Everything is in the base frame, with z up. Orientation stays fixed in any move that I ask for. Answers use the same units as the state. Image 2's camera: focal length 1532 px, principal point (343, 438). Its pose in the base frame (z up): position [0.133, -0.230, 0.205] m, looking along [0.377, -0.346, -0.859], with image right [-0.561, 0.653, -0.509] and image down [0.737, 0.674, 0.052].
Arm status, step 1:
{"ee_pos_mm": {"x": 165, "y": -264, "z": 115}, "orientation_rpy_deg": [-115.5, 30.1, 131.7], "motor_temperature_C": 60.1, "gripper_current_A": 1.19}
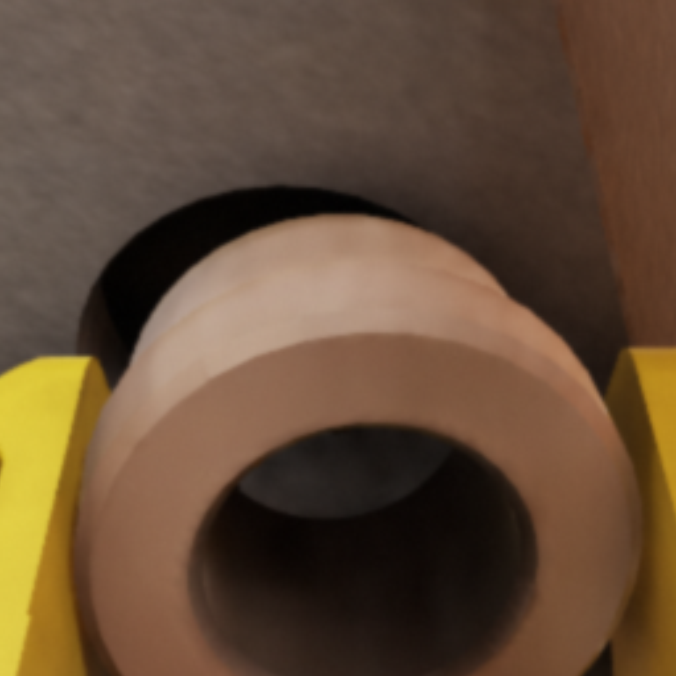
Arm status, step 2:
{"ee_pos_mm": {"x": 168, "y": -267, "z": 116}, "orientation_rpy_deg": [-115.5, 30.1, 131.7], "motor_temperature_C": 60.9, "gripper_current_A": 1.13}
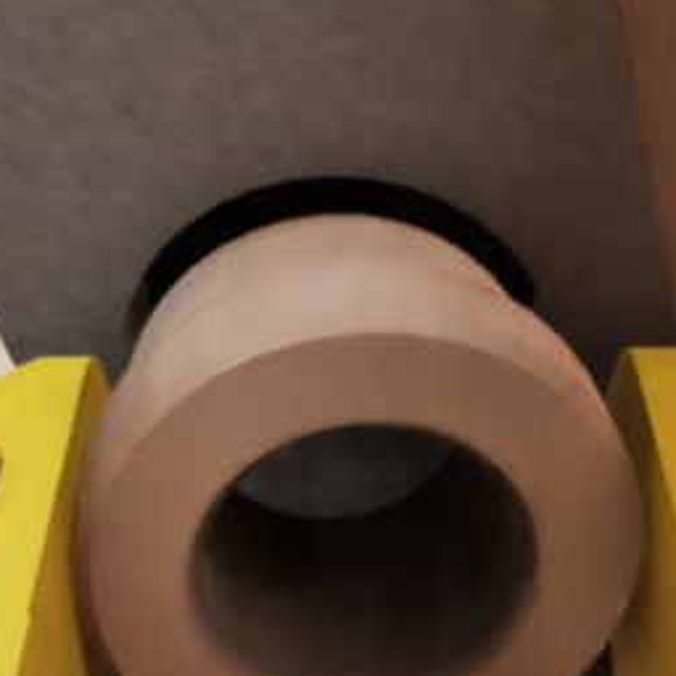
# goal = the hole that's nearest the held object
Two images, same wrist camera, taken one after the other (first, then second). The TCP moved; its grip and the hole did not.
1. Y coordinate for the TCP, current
-267 mm
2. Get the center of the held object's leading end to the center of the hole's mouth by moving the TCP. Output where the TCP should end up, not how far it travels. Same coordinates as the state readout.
{"x": 168, "y": -271, "z": 110}
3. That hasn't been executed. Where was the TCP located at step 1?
{"x": 165, "y": -264, "z": 115}
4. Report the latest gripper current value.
1.13 A
